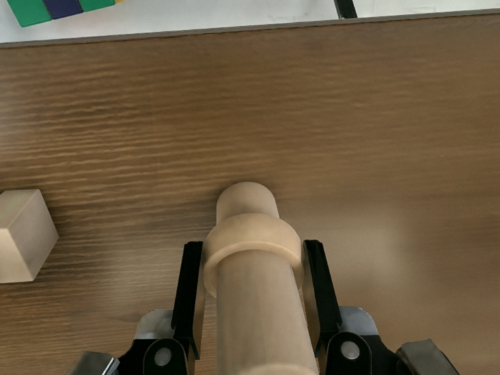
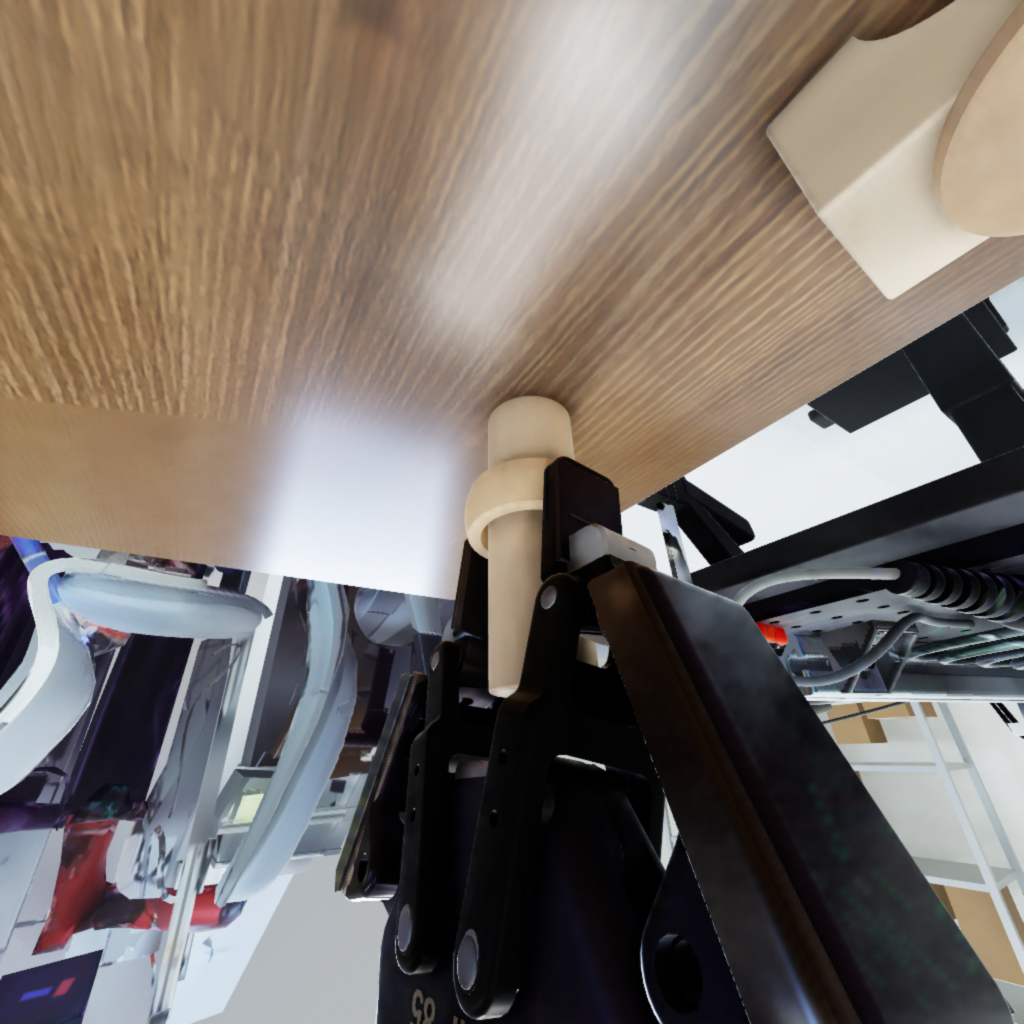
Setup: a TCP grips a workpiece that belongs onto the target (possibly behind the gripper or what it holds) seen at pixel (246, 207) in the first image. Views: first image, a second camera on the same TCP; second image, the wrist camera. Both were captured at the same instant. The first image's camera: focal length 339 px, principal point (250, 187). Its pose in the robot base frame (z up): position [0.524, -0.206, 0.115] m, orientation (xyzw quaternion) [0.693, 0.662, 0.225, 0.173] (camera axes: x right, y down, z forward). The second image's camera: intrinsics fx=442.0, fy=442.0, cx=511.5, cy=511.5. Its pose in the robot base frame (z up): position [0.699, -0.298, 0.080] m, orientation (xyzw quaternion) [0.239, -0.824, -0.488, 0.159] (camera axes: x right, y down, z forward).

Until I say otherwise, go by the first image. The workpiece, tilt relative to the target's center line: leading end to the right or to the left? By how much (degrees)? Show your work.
Leading end at (252, 248)
10 mm back along its center line: (253, 266)
If it were straight, that would be at (254, 265)
The difference has a component of 1.8 px to the left
At about 2.5 px/mm, that's 1.8 / 2.5 = 0.7 mm
Its back end leans asin(0.7 / 10) = 4° that way, so its leading end points to the right
Final answer: 4° right
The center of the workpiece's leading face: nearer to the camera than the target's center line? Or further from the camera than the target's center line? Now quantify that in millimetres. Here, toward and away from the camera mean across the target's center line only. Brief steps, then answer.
The first image: leading end at (252, 248), target at (246, 207)
The second image: leading end at (531, 496), target at (528, 425)
Let g be the gap along the axis, d the offset away from the first image's camera, and s the offset to the right in the first image
s ≈ 0.5 mm
In the first image it looks 17.7 mm out along the axis: 0.59 g + 0.81 d = 17.7
In the second image it looks 23.0 mm out along the axis: 0.77 g - 0.34 d + 0.53 s = 23.0
Solving: g = 29.6 mm, d = 0.3 mm
Final answer: 0.3 mm further
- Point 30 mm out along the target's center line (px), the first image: (251, 248)
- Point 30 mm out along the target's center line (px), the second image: (533, 497)
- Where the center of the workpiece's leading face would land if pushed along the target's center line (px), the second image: (527, 425)
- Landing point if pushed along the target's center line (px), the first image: (247, 207)
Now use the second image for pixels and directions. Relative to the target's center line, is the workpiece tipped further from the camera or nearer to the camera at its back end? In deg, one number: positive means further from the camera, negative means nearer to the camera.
-5
